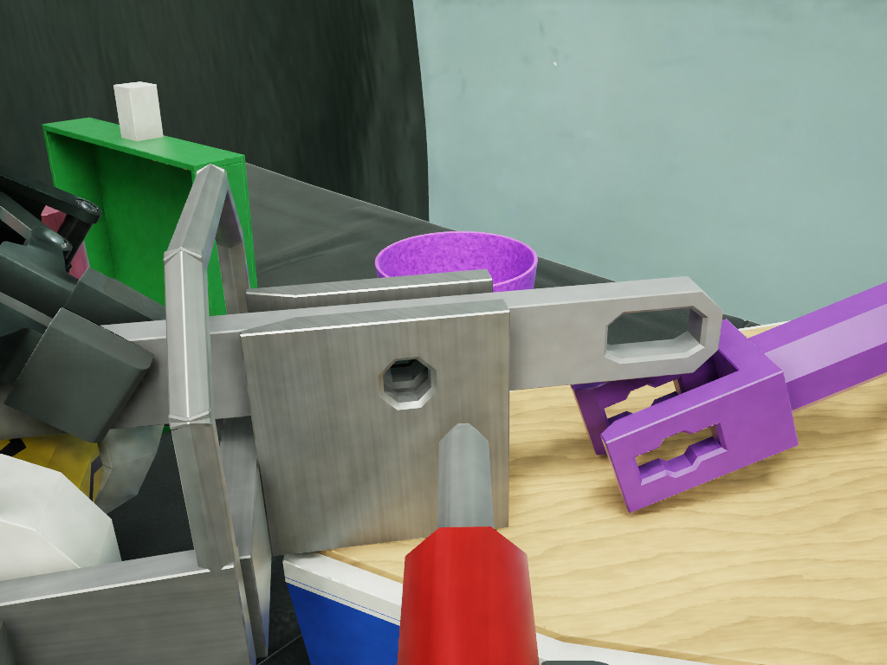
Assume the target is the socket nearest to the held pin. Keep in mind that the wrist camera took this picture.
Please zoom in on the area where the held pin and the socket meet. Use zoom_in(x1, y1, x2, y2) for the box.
zoom_in(310, 240, 640, 570)
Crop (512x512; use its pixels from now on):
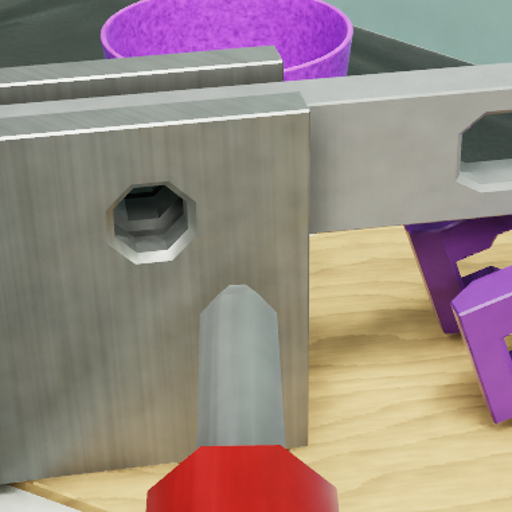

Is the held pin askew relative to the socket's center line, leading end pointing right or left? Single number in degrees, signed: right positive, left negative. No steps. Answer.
9

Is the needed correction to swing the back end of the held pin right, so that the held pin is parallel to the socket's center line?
yes

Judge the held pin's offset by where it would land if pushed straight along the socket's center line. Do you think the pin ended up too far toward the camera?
Yes

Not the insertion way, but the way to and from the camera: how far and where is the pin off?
0.9 mm too close to the camera

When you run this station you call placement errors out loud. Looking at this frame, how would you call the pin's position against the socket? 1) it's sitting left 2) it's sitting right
2

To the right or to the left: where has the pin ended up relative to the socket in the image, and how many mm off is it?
To the right, 7.2 mm

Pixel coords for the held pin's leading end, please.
(238, 299)

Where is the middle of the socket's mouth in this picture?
(152, 222)

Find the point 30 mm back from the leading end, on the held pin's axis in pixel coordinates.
(241, 490)

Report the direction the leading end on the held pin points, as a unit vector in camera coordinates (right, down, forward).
[0.01, -0.45, 0.89]

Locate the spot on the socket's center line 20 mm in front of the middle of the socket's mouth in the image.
(172, 310)

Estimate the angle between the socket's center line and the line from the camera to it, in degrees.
30°

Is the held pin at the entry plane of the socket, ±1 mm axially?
no

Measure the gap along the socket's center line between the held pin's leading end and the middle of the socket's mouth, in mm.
22.7 mm

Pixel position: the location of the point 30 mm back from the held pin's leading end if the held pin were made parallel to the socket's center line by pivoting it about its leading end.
(295, 482)

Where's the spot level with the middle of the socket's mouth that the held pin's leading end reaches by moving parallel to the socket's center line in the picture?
(207, 201)
